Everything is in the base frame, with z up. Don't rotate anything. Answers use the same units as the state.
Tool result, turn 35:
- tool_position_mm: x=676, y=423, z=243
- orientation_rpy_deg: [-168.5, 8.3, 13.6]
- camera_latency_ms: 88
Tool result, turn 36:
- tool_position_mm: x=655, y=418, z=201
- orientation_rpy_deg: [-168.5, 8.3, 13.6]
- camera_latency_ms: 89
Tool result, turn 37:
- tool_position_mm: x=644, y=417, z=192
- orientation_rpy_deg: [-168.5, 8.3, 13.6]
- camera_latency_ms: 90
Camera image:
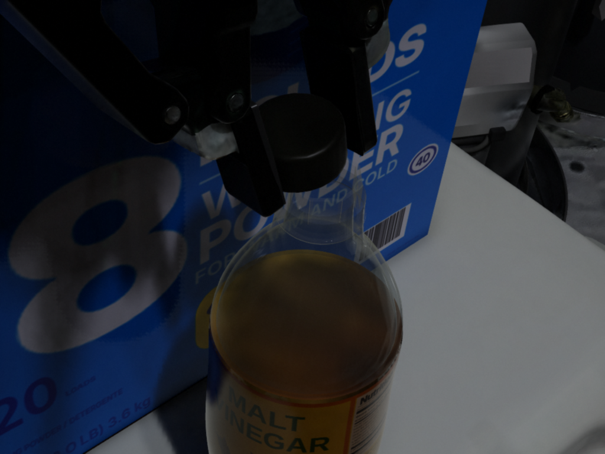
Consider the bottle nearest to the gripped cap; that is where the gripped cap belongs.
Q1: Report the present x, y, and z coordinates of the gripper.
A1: x=644, y=417, z=192
